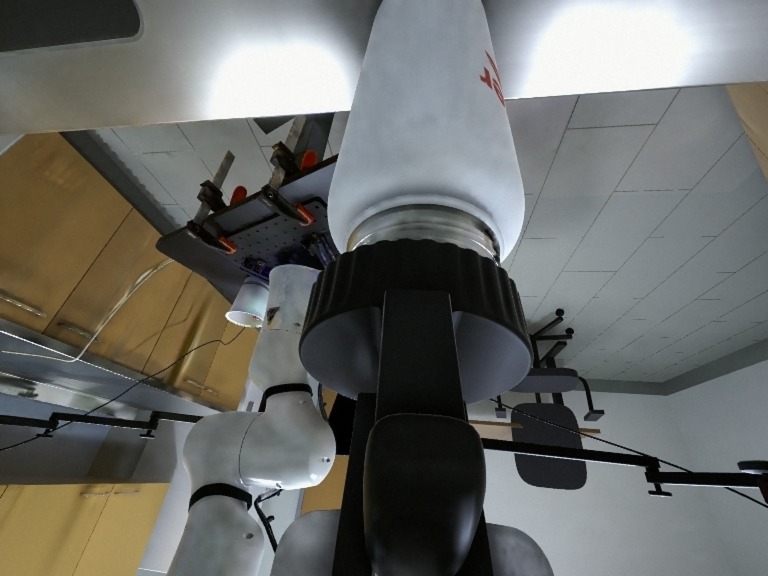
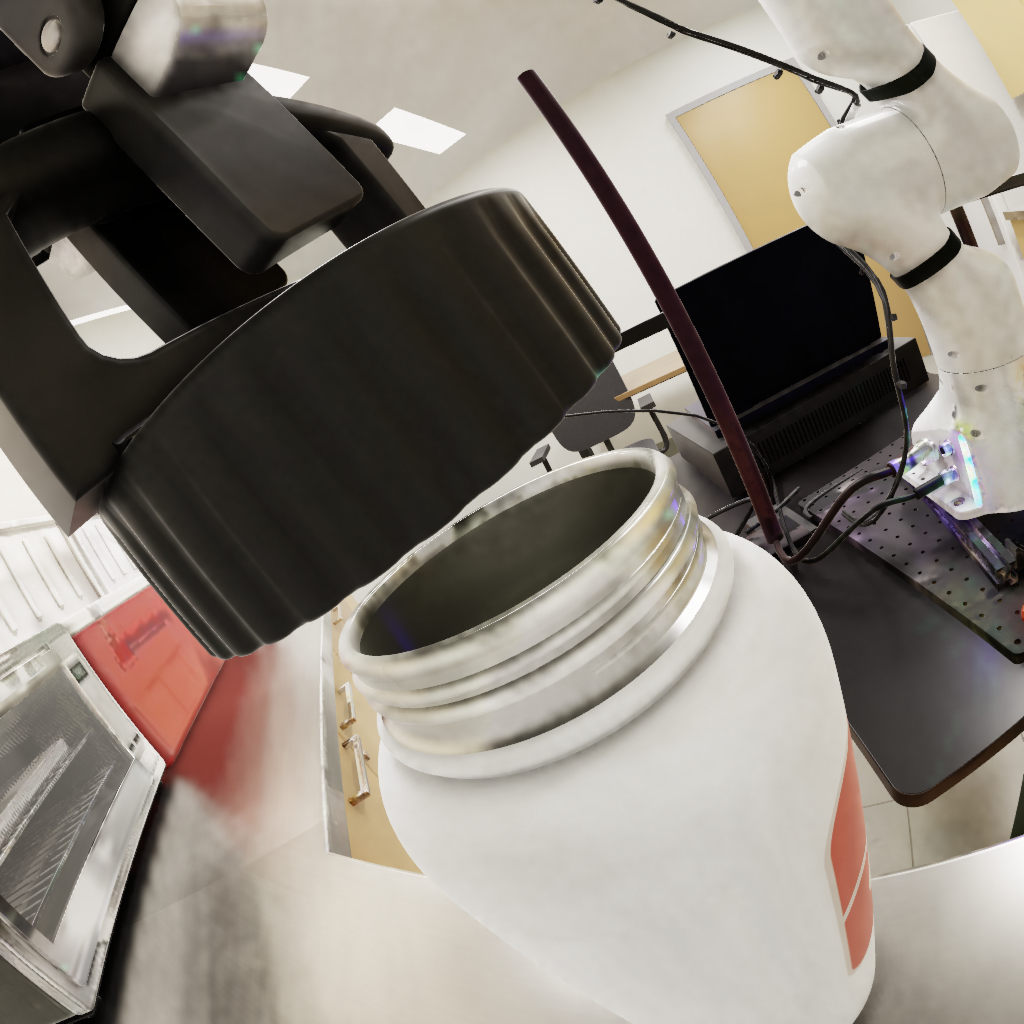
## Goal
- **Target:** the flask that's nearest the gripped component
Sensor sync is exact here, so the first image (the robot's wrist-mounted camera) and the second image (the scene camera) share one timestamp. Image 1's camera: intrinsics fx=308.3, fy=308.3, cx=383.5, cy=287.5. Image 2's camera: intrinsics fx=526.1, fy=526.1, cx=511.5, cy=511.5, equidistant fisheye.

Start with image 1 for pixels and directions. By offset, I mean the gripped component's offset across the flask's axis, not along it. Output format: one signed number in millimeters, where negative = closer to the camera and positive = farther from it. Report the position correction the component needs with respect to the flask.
13.4
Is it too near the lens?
Yes
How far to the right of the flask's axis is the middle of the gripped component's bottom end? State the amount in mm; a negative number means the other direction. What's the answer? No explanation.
-2.7
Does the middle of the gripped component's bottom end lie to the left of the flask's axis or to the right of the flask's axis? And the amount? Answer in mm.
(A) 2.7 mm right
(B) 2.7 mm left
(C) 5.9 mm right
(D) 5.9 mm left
B
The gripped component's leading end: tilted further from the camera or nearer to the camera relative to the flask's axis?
Further
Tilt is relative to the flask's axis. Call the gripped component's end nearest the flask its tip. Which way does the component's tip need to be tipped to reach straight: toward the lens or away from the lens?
Toward the lens, by 8°.
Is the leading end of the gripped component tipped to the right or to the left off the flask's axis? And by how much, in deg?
1° left
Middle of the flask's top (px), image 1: (419, 289)
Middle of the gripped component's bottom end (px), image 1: (411, 311)
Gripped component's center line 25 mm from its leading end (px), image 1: (409, 380)
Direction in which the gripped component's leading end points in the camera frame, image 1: [0.09, -0.76, 0.64]
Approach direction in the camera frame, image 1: [0.09, -0.85, 0.52]
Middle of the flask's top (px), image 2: (493, 540)
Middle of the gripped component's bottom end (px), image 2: (403, 478)
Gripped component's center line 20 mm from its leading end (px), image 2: (314, 360)
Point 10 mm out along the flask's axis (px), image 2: (462, 488)
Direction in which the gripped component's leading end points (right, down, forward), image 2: [0.55, 0.76, 0.34]
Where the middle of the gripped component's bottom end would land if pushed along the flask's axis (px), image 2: (467, 581)
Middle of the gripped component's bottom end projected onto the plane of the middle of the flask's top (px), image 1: (413, 270)
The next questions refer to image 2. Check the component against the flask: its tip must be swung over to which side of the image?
Left
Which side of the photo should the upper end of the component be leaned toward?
The right.
